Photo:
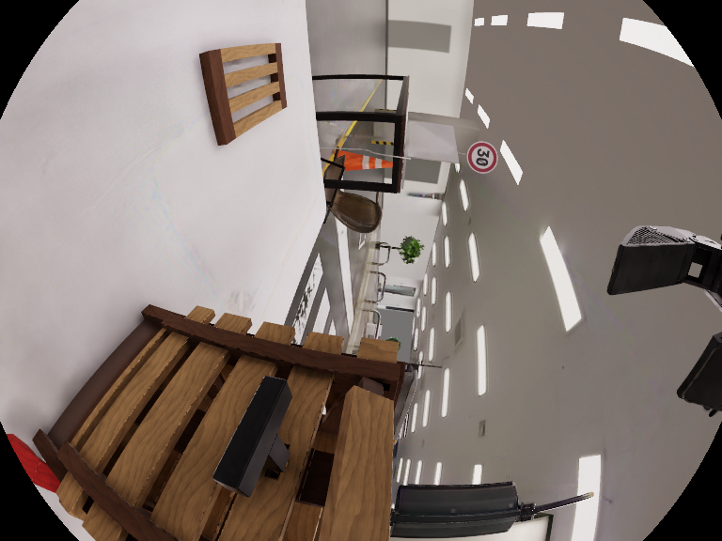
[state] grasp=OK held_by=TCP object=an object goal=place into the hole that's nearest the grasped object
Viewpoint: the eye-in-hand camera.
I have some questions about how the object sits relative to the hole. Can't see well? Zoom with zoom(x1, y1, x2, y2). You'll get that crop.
zoom(300, 360, 420, 480)
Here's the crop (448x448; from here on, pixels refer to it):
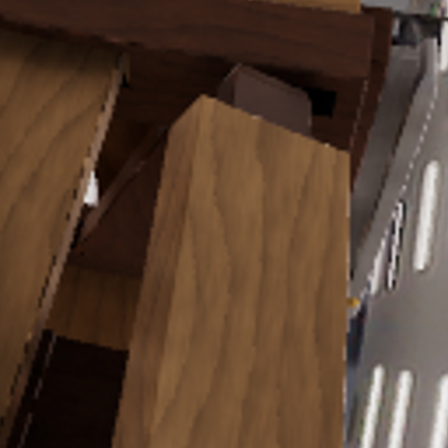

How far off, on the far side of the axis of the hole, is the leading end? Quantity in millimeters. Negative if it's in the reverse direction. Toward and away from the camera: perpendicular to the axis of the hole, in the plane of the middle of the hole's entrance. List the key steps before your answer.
Leading end at (266, 83), hole at (278, 97)
Gap along the axis ≈ 1.0 mm
Pushed straight in, it lands at (267, 77)
Its miss has a component of 17.9 px nearer to the camera
Scale that way ≈ 4.1 px/mm
Offset = 17.9 / 4.1 = 4.4 mm
So: -4.4

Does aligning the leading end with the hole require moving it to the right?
yes

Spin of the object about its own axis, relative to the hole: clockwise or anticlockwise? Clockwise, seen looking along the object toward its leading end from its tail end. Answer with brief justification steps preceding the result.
Across its leading end, its midline runs from (230, 67) to (301, 98)
Matched to the hole, that would run from (224, 79) to (308, 87)
So it's rolled about 26° clockwise
So: clockwise

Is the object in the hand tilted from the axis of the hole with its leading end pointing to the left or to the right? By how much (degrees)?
4° left
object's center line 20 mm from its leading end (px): (255, 202)
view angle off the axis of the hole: 55°
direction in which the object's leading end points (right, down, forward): [0.10, -0.43, 0.90]
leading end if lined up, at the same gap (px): (277, 103)
